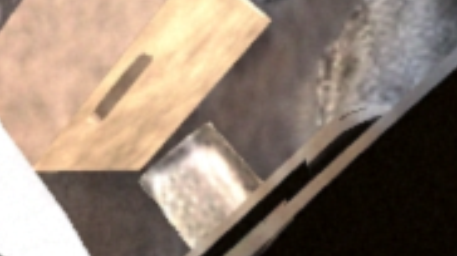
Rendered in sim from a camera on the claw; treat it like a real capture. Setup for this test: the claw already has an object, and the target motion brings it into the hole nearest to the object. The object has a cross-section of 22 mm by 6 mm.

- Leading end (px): [175, 152]
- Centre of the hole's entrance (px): [119, 89]
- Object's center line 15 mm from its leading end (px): [213, 199]
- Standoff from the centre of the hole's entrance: 21 mm
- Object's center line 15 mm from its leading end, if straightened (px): [214, 198]
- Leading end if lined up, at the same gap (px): [172, 150]
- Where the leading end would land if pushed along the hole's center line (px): [122, 93]
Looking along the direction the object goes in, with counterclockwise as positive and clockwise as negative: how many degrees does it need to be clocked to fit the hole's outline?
20°
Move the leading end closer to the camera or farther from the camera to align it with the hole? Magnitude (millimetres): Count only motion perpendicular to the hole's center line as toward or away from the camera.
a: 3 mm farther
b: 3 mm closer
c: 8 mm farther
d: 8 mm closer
b
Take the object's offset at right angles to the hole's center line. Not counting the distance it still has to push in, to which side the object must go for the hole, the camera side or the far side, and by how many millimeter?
To the camera side, 3 mm.
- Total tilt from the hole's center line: 1°
